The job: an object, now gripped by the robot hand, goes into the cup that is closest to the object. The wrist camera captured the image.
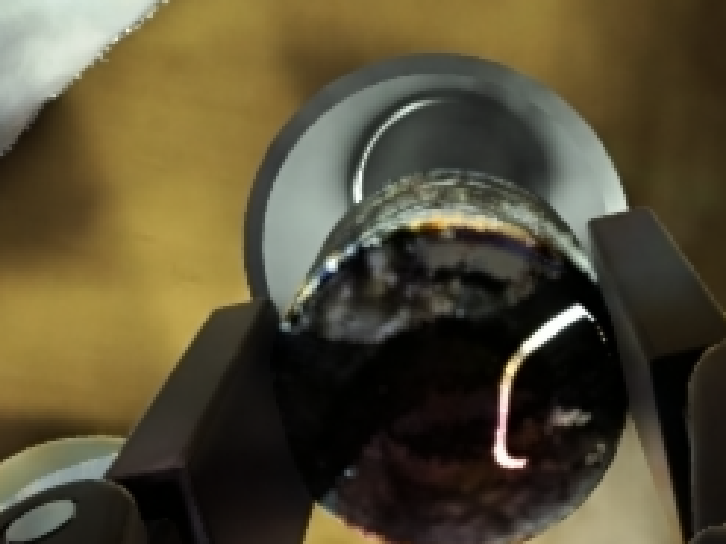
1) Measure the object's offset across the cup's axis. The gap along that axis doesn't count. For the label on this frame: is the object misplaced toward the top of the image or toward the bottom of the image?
Bottom
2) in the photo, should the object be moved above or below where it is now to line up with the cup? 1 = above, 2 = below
1
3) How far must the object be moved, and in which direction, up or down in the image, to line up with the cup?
4.8 mm up
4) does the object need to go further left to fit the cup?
yes
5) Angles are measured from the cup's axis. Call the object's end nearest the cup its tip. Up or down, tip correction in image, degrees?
Down 6.1°
